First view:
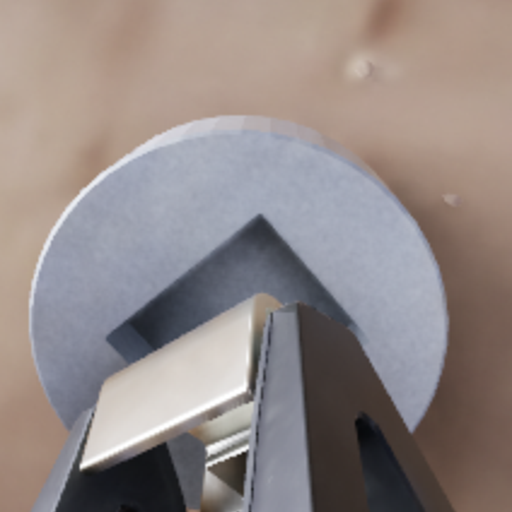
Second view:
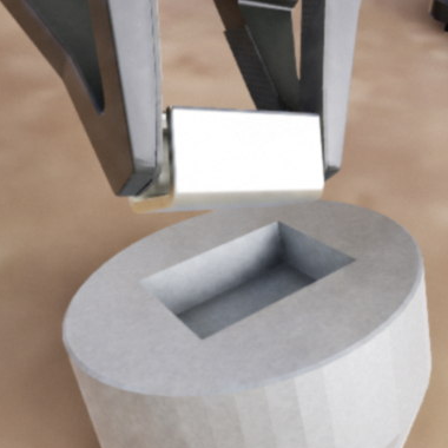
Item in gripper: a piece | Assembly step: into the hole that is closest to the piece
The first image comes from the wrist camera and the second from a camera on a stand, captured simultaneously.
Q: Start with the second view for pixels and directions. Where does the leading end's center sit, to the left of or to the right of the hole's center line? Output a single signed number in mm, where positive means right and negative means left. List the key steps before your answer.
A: Leading end at (226,207), hole at (246,270)
Gap along the axis ≈ 16.7 mm
Pushed straight in, it lands at (241,277)
Its miss has a component of 5.4 px left
Scale that way ≈ 4.66 px/mm
Offset = 5.4 / 4.66 = 1.2 mm
Final answer: -1.2
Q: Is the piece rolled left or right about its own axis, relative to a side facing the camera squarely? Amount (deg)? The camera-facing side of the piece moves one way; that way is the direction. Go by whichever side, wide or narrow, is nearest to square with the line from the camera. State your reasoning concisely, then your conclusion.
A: Across its leading end, its midline runs from (150,211) to (292,203)
Square to the camera, that would run from (146,212) to (304,202)
So it's rolled about 26° right
Final answer: right, 26 degrees
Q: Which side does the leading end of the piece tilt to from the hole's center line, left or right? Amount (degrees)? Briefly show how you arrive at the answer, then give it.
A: Leading end at (226,207)
20 mm back along its center line: (220,111)
If it were straight, that would be at (206,113)
The difference has a component of 14.6 px right
At about 5.06 px/mm, that's 14.6 / 5.06 = 2.9 mm
Its tail end leans asin(2.9 / 20) = 8° that way, so its leading end points left
Final answer: left, 8 degrees
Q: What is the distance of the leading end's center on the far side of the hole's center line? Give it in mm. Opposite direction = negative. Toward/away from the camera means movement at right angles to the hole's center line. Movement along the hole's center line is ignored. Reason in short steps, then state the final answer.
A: The second view: leading end at (226,207), hole at (246,270)
The first view: leading end at (234,370), hole at (236,339)
Let g be the gap along the axis, d the offset away from the second view's camera, and s the offset to the right in the second view
s ≈ -1.2 mm
In the second view it looks 13.6 mm out along the axis: 0.88 g + 0.48 d = 13.6
In the first view it looks 4.8 mm out along the axis: 0.43 g + 0.84 d + 0.35 s = 4.8
Solving: g = 16.7 mm, d = -2.4 mm
Final answer: -2.4
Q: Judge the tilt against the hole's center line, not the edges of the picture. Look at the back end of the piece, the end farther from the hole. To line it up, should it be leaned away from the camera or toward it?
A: Toward it
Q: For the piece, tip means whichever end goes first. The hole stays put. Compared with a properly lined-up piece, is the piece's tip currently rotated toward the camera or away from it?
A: The tip is rotated 24° toward the camera.
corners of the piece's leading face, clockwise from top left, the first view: (110,370), (260,284), (362,369), (214,436)
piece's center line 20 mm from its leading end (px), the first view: (222,490)
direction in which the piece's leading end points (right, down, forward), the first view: [0.05, -0.65, 0.76]
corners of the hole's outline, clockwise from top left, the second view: (138,281), (278,220), (357,260), (201,340)
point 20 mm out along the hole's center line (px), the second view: (228,187)
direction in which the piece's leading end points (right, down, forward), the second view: [0.07, 1.00, -0.05]
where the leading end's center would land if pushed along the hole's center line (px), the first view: (239,327)
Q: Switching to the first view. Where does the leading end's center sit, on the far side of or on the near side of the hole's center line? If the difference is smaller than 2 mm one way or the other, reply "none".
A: near side
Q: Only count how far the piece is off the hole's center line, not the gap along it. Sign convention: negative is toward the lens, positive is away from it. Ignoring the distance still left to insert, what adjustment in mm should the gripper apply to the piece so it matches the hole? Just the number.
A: 2.6
